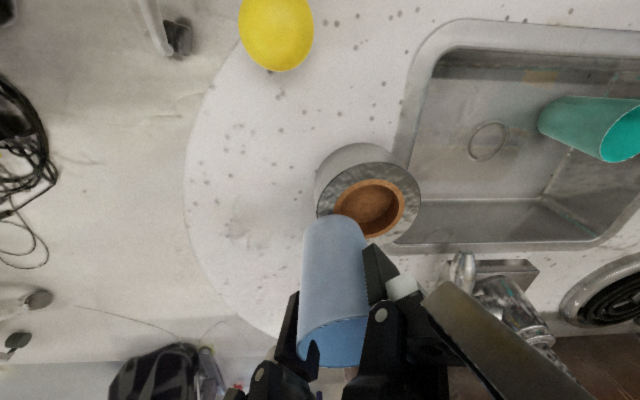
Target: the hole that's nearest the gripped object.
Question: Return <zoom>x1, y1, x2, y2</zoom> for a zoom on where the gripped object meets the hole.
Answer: <zoom>210, 140, 440, 370</zoom>
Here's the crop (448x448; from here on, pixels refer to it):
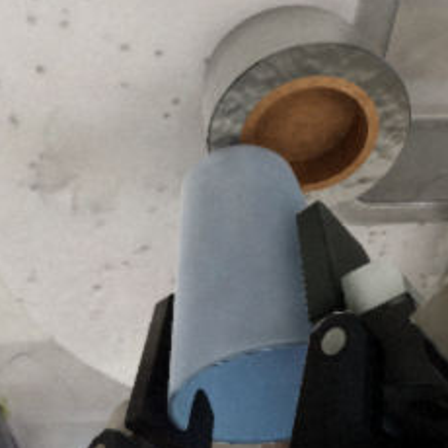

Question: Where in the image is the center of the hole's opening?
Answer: [309, 138]

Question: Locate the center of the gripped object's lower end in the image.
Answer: [237, 186]

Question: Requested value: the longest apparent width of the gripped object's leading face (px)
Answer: 114 px

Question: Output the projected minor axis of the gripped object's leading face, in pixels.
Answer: 80 px

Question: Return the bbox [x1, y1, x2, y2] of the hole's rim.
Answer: [251, 86, 368, 184]

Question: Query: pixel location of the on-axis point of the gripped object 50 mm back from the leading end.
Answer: [264, 330]

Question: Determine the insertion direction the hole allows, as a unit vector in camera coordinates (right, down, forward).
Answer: [-0.08, -0.52, 0.85]

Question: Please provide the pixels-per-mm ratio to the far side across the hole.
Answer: 2.3

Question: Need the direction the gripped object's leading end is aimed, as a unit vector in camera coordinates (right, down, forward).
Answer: [-0.09, -0.59, 0.80]

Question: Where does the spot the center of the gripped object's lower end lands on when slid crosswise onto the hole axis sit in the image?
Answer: [317, 156]

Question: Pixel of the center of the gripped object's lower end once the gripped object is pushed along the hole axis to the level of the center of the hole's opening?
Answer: [234, 167]

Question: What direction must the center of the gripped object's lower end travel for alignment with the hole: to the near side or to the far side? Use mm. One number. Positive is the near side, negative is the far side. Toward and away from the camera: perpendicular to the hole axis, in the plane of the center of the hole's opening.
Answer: 2.6

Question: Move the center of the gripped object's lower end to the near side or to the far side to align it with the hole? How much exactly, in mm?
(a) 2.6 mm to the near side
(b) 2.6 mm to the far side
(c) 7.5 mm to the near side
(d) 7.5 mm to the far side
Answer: a

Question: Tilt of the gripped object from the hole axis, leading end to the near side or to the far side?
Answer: Near side

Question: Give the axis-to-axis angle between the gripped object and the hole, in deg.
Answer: 5 degrees
